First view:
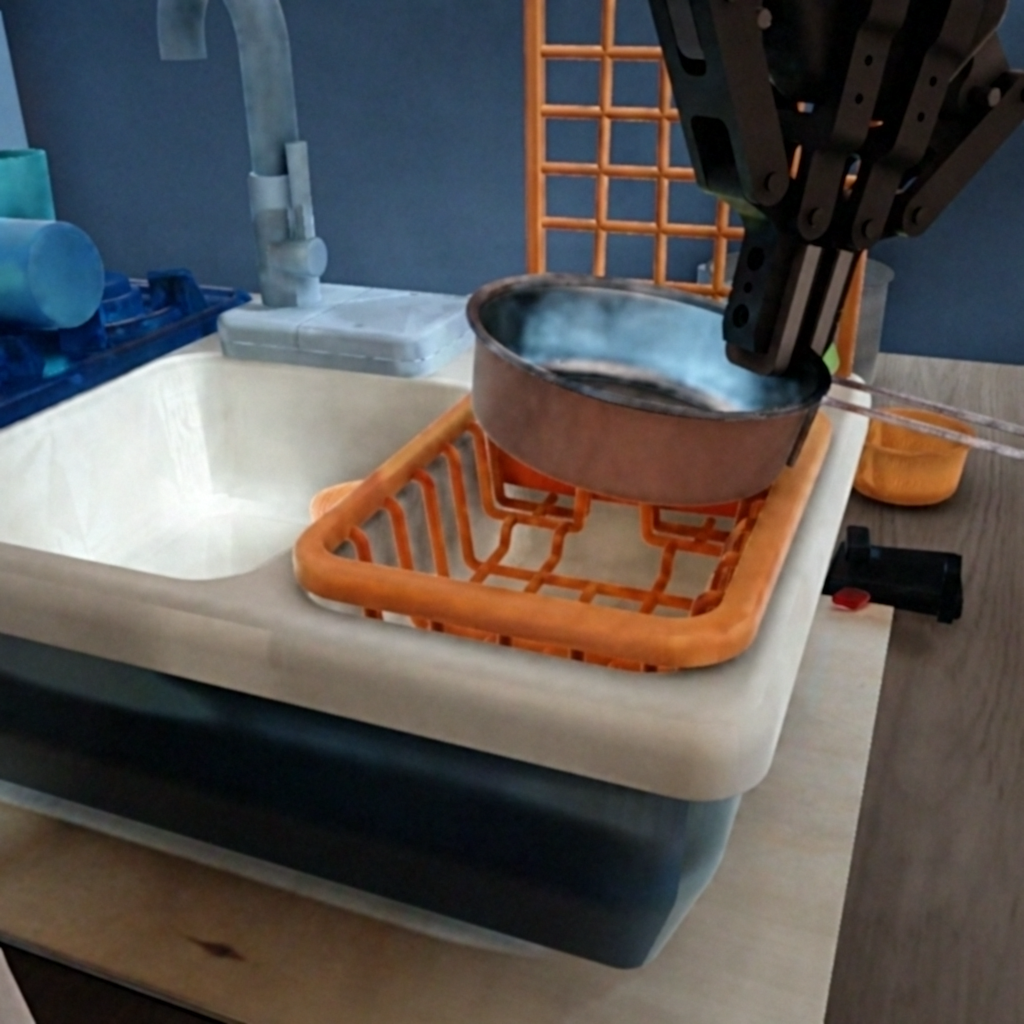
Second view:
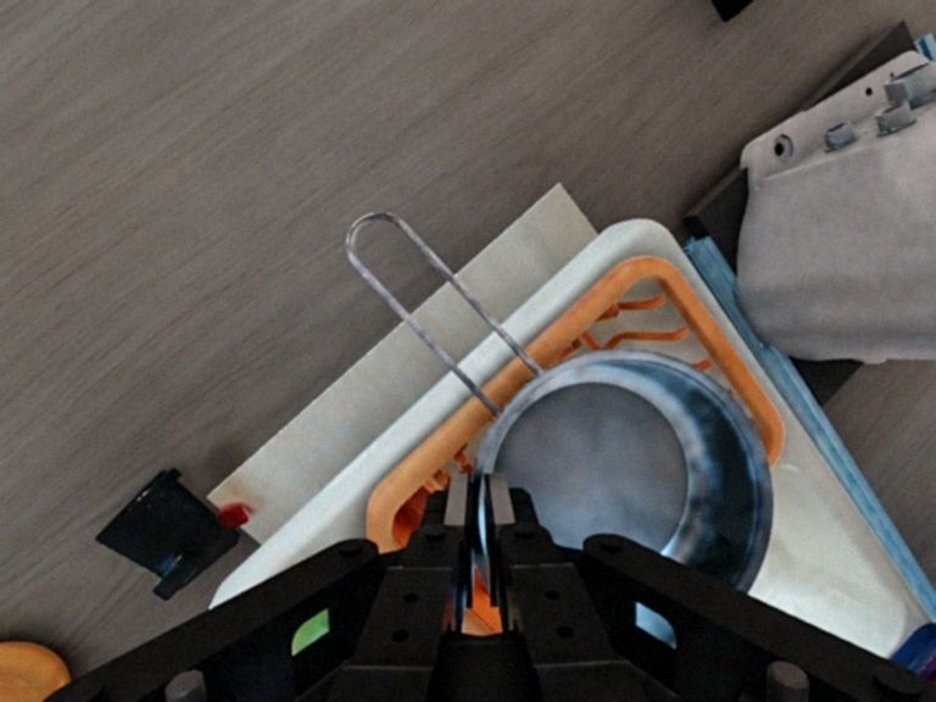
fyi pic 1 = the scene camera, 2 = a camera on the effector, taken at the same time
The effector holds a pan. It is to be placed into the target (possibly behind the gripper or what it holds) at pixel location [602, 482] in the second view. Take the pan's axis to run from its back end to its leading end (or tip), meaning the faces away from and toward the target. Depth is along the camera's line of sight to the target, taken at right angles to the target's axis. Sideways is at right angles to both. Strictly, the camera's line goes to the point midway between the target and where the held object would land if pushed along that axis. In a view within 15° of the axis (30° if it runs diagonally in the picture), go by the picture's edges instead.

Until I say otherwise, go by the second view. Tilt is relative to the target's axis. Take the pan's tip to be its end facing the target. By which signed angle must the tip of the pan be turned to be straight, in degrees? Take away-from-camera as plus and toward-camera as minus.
-11°
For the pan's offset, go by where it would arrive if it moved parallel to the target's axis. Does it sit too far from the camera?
No.
